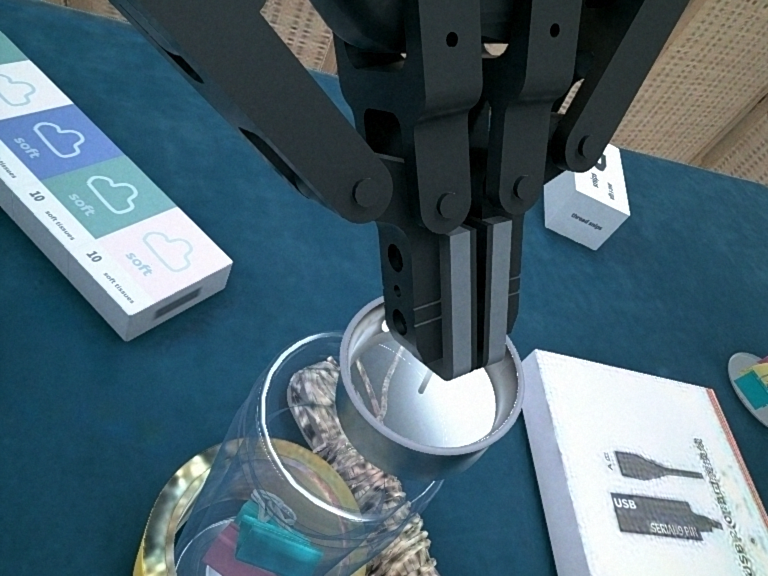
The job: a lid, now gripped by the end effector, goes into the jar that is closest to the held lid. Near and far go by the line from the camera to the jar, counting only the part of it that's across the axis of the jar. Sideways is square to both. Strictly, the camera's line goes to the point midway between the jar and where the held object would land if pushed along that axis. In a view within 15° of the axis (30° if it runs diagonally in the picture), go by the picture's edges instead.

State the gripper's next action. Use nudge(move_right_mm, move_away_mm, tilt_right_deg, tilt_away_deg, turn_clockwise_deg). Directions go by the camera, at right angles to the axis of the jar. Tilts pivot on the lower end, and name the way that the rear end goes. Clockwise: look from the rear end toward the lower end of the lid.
nudge(-9.8, -11.0, 9, 7, 0)
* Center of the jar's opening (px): (360, 416)
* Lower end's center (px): (415, 402)
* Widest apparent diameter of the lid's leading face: 164 px
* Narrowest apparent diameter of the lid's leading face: 139 px
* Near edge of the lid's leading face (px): (369, 462)
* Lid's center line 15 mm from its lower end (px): (428, 376)
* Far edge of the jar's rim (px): (406, 363)
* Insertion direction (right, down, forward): [-0.38, 0.60, 0.70]
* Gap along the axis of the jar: 7.9 mm
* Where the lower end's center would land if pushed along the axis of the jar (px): (404, 414)
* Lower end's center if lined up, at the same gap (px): (369, 403)
